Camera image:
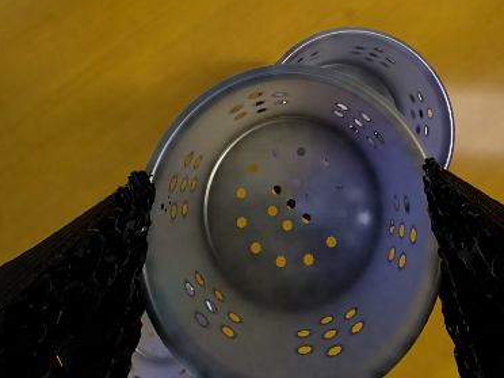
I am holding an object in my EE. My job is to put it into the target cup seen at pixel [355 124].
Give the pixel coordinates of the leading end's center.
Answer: [291, 203]

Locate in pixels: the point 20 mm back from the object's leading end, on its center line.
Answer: [291, 207]

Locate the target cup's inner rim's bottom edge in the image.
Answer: [358, 224]

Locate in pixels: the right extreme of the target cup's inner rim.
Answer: [448, 124]

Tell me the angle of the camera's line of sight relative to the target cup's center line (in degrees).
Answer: 10

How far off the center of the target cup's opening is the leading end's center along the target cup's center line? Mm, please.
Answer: Unclear when looking along the axis: roughly 5 to 19 mm. A side view would settle it.

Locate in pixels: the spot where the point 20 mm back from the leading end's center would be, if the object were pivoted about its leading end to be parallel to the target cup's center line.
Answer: [291, 221]

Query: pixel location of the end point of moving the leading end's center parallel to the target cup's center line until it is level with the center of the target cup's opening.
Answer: [291, 198]

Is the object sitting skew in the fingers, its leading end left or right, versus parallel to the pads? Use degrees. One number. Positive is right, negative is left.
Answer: 0

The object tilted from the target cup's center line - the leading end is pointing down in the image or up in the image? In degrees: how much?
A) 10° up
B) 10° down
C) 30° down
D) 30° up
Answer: B

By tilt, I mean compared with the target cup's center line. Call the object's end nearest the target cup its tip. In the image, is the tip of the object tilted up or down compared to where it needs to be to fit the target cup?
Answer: down

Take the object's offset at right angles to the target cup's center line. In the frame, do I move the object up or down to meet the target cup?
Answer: up

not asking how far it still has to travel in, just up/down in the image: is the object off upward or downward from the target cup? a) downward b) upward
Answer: a
